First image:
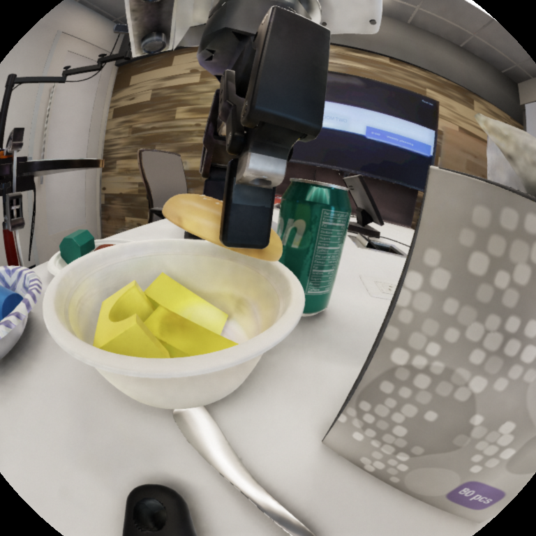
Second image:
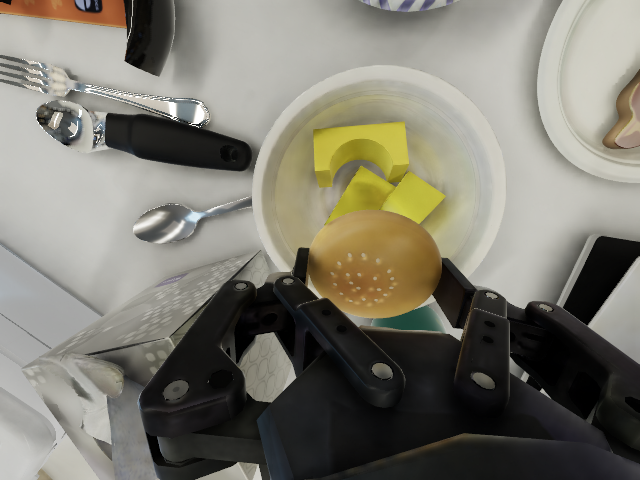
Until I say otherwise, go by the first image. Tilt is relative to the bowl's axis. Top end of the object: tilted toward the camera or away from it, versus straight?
Away
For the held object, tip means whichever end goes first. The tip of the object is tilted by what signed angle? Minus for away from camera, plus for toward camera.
+3.7°
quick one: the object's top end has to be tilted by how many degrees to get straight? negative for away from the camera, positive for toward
+3.7°
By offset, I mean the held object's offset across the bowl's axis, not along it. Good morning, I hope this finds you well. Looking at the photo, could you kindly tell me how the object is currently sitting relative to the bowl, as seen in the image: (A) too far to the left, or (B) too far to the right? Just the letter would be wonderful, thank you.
B
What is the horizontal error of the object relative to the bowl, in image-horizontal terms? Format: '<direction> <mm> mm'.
right 29 mm
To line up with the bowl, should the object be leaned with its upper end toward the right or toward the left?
Its upper end should be leaned toward the left.
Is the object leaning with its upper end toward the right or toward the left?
Its upper end is leaning toward the right.
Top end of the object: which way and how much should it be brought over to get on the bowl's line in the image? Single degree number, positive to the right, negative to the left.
-19.3°
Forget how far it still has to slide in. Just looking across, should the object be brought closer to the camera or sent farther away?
closer
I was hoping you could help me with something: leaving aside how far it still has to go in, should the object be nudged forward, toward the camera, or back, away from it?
forward
